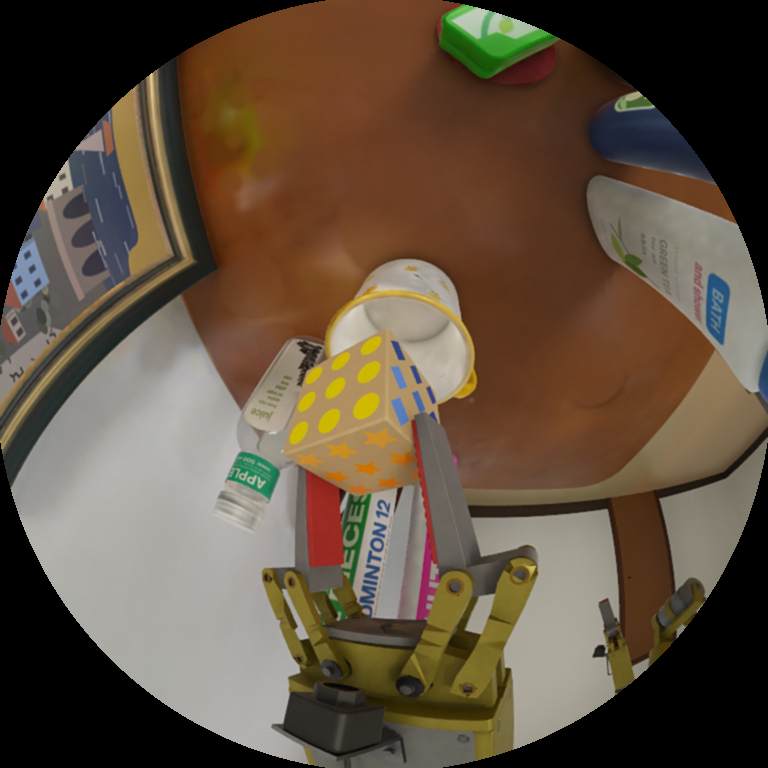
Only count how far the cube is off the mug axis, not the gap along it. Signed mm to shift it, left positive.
-12 mm
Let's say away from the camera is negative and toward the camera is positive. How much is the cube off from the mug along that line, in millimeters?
+6 mm
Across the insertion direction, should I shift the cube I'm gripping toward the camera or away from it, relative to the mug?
I should shift it away from the camera.
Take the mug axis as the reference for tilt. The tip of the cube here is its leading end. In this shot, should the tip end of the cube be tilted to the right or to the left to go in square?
It should be tilted to the right.
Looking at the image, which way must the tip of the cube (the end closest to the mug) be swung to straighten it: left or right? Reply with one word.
right
